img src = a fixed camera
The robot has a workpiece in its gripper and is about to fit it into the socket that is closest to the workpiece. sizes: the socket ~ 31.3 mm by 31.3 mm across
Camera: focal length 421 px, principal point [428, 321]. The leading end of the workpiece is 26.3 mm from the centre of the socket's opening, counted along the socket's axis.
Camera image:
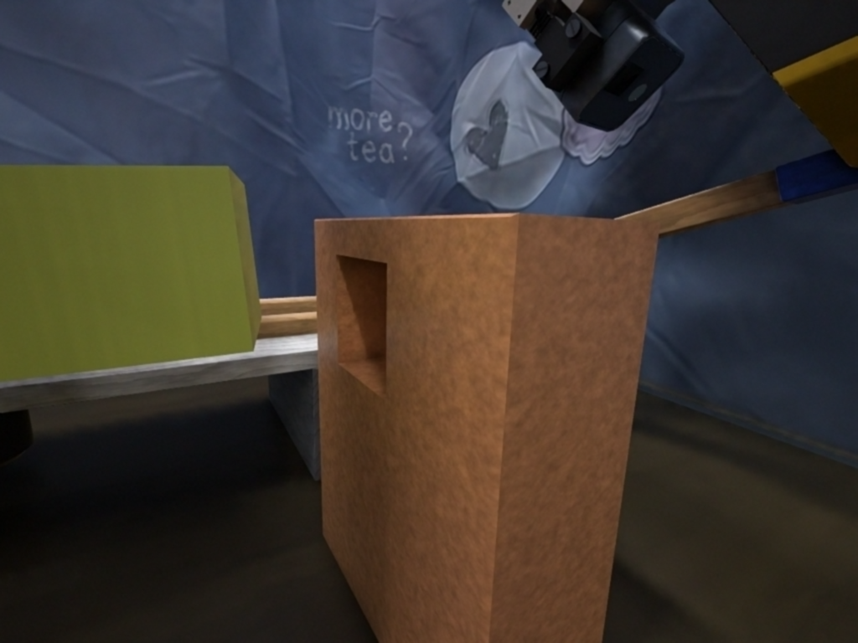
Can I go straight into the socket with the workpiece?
Not yet. Swing the workpiece's back end 13.6° towards the camera, pivoting on its leading end. Shift the workpiece 15.1 mm down in the image and 11.0 mm away from the camera. Then push it straight in.
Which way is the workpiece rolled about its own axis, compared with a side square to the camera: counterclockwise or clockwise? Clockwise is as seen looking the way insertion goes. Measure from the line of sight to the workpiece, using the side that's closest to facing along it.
Clockwise
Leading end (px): [248, 257]
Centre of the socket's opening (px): [358, 321]
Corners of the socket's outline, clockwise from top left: [336, 254], [387, 263], [386, 401], [338, 363]
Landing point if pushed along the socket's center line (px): [373, 256]
